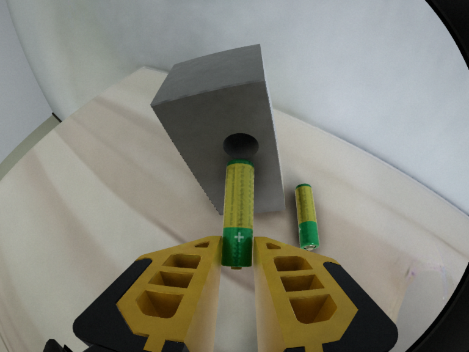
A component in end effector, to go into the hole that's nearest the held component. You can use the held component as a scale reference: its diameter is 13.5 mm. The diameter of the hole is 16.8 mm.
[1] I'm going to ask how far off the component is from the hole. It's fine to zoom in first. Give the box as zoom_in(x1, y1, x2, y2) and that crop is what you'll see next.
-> zoom_in(140, 90, 340, 290)
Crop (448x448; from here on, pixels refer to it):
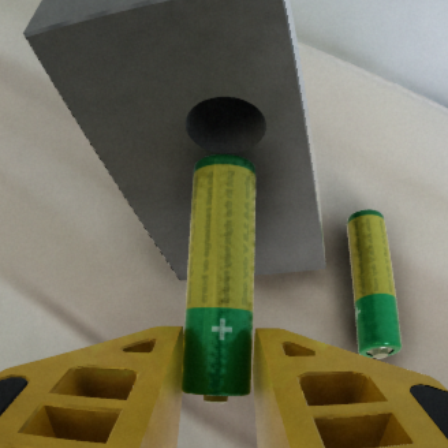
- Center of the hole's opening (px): (225, 126)
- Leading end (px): (225, 164)
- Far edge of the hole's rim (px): (224, 153)
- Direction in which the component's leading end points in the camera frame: [0.04, -0.93, 0.36]
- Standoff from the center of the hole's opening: 2.3 mm
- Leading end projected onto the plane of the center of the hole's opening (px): (225, 156)

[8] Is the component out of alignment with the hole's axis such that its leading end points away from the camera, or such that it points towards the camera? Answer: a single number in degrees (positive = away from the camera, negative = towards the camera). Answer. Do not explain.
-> -16
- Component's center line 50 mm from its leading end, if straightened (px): (214, 392)

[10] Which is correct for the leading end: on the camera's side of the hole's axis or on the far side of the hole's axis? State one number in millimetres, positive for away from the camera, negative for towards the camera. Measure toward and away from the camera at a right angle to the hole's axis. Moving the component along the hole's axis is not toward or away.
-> 9.4

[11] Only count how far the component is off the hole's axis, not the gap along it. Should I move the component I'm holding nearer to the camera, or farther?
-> I should move it nearer.
